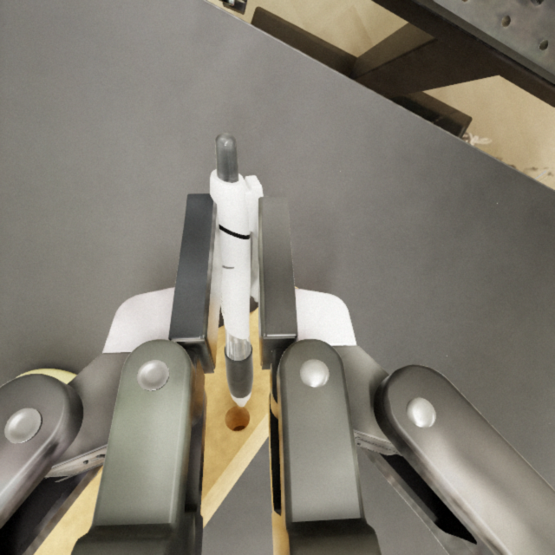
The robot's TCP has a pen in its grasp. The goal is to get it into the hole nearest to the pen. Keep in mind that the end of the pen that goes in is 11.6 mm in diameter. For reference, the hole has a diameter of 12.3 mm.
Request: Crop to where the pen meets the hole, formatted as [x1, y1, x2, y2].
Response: [200, 350, 300, 450]
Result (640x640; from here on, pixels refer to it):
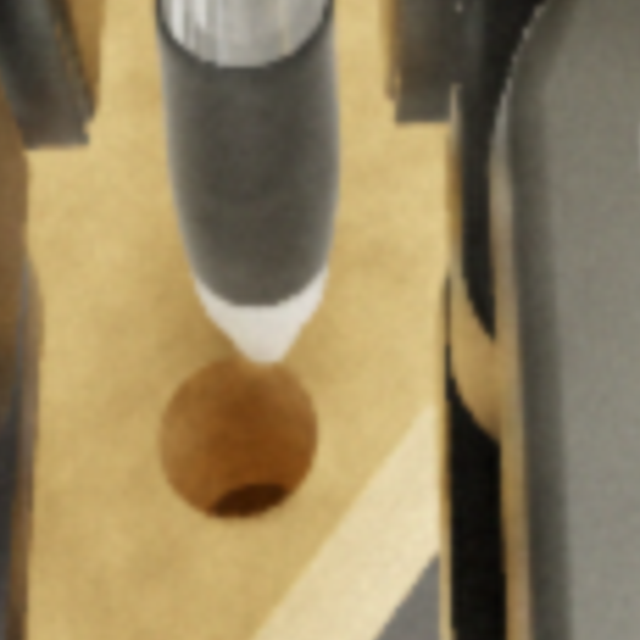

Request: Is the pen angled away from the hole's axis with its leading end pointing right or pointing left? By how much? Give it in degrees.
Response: Left, 1°

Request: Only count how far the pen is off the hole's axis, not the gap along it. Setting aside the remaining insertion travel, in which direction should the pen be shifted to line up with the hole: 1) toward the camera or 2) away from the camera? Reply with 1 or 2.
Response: 1

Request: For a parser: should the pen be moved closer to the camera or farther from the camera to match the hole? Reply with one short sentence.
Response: It should be moved closer to the camera.
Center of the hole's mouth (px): (238, 435)
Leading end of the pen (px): (265, 339)
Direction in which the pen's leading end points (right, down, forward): [-0.05, 0.67, 0.74]
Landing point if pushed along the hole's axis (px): (266, 344)
